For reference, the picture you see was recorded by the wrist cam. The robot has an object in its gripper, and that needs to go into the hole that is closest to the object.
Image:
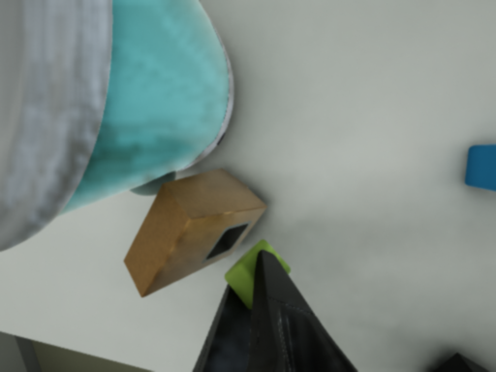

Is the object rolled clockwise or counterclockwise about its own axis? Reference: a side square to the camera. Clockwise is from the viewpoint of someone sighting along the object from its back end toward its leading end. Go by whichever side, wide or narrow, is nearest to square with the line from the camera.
clockwise
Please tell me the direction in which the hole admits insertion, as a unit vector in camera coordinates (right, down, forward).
[-0.67, -0.61, 0.42]
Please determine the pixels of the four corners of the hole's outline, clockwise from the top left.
(226,229), (249,223), (230,249), (204,260)
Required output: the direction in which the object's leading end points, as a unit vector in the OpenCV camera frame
[-0.67, -0.71, 0.20]
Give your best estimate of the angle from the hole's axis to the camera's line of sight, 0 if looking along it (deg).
73°
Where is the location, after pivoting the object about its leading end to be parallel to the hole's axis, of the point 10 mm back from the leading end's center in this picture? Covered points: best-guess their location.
(253,269)
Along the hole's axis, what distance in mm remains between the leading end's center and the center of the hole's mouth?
15.5 mm
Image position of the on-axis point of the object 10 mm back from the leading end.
(253,269)
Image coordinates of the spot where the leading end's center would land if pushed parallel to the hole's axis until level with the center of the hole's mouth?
(227,238)
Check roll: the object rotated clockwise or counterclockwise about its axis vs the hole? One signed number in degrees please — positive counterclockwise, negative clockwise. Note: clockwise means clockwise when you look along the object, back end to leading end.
23
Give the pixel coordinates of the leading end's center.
(242,256)
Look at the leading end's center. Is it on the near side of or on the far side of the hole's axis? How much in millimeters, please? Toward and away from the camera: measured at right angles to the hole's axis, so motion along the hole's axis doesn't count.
Unclear from this view: somewhere between 6.0 mm to the near side and 4.0 mm to the far side. I'd look again from closer, or from another side.
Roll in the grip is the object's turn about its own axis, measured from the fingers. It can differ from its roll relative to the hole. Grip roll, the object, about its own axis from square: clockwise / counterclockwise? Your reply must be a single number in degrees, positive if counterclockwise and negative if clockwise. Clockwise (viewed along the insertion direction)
15
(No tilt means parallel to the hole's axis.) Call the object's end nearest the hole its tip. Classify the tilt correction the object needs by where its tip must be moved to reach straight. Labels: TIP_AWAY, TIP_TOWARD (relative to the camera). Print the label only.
TIP_AWAY
